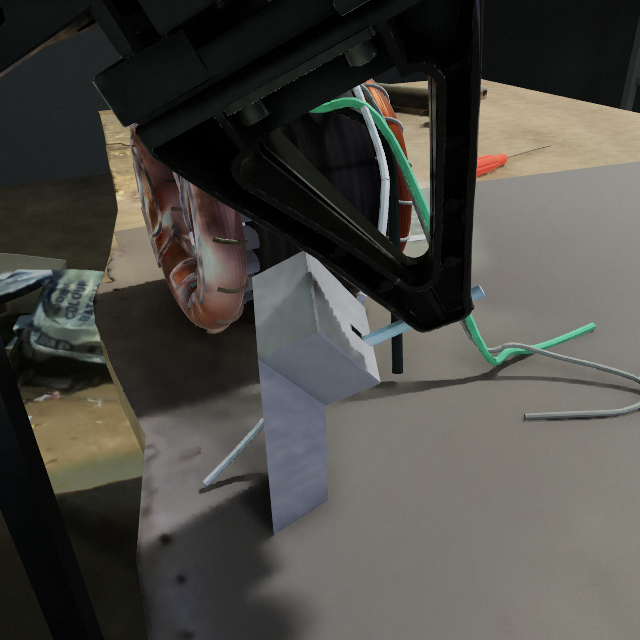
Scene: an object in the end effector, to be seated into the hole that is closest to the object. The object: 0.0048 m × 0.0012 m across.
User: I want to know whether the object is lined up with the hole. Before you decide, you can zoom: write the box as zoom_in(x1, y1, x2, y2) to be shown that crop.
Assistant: zoom_in(340, 280, 440, 380)
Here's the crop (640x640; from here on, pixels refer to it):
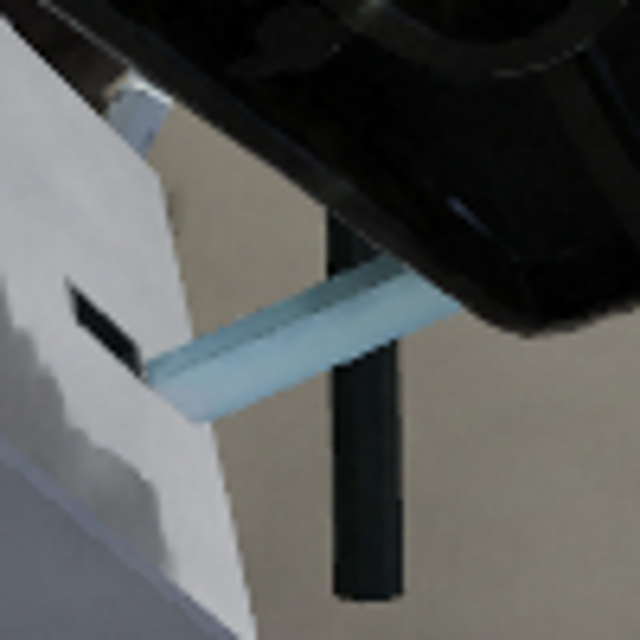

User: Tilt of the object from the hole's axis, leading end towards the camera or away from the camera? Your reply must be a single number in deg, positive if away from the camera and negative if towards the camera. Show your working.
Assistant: Leading end at (166, 396)
10 mm back along its center line: (391, 297)
If it were straight, that would be at (392, 298)
The difference has a component of 0.3 px towards the camera
At about 6.41 px/mm, that's 0.3 / 6.41 = 0.0 mm
Its back end leans asin(0.0 / 10) = 0° that way
Answer: 0

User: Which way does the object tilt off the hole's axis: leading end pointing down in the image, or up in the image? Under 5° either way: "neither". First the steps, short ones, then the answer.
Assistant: Leading end at (166, 396)
10 mm back along its center line: (391, 297)
If it were straight, that would be at (392, 298)
The difference has a component of 1.0 px up in the image
At about 25.86 px/mm, that's 1.0 / 25.86 = 0.0 mm
Its back end leans asin(0.0 / 10) = 0° that way
Answer: neither

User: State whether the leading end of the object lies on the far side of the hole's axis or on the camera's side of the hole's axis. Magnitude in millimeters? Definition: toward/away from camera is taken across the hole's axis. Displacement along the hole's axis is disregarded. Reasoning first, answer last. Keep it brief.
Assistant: Leading end at (166, 396), hole at (106, 332)
Gap along the axis ≈ 2.7 mm
Pushed straight in, it lands at (108, 421)
Its miss has a component of 34.6 px towards the camera
Scale that way ≈ 7.88 px/mm
Offset = 34.6 / 7.88 = 4.4 mm
Answer: 4.4 mm to the camera's side

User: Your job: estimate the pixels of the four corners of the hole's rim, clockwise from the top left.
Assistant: (71, 285), (134, 343), (141, 379), (78, 322)

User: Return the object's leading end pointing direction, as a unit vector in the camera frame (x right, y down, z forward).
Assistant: [-0.84, 0.40, 0.36]

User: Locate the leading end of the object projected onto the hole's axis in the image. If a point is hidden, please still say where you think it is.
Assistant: (163, 307)
